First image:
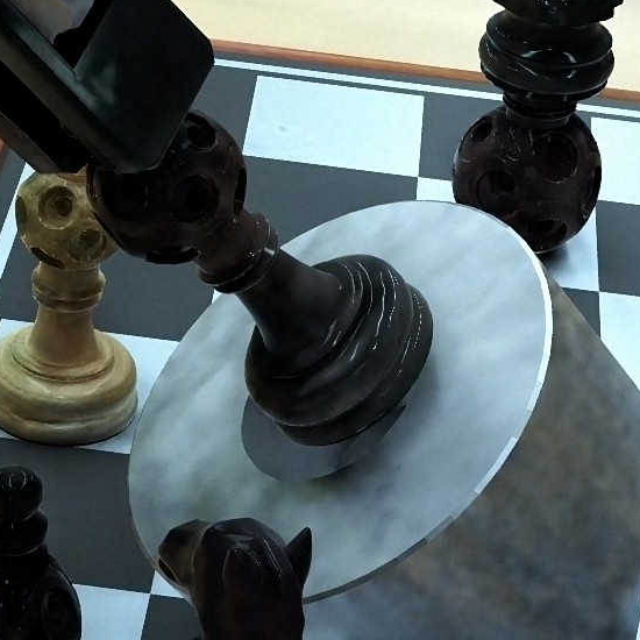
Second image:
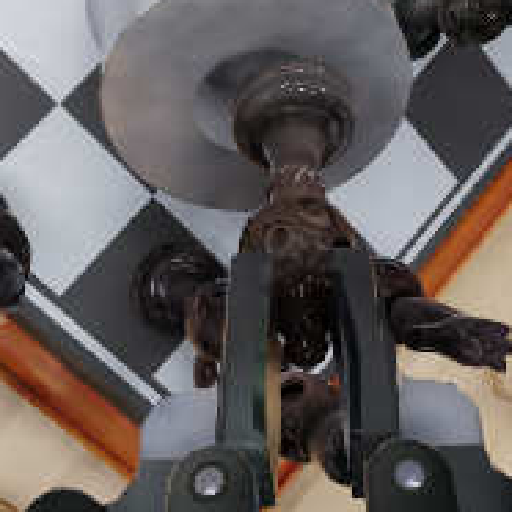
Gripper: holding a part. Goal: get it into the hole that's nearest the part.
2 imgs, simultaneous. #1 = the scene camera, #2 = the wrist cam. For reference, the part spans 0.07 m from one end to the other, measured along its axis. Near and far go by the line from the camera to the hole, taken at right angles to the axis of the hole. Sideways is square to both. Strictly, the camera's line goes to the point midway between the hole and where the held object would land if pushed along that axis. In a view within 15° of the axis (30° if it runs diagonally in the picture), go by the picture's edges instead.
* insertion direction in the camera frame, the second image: [-0.11, -0.67, 0.74]
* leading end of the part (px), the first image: [355, 367]
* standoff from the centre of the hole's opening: 5.3 mm
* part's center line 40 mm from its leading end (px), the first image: [187, 201]
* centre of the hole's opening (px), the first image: [330, 392]
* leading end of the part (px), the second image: [293, 106]

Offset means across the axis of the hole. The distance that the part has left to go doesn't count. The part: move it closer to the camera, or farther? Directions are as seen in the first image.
Farther

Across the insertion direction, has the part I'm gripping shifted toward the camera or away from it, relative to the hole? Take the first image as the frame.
It has shifted toward the camera.
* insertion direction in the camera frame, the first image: [0.51, 0.61, 0.61]
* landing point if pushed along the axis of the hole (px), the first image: [373, 387]
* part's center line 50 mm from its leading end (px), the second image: [302, 274]
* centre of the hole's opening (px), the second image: [258, 102]

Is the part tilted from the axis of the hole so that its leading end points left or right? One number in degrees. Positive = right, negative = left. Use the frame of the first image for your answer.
3.2

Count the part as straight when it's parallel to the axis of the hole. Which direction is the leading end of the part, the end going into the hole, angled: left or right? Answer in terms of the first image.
right
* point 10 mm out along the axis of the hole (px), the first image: [295, 354]
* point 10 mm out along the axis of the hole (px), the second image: [263, 129]

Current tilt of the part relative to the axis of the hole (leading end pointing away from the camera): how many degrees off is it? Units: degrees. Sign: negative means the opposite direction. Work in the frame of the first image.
-5.1

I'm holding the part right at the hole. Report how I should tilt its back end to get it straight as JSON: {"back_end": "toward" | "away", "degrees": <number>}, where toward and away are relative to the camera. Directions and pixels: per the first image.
{"back_end": "toward", "degrees": 5.1}
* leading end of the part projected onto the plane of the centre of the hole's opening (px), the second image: [290, 92]
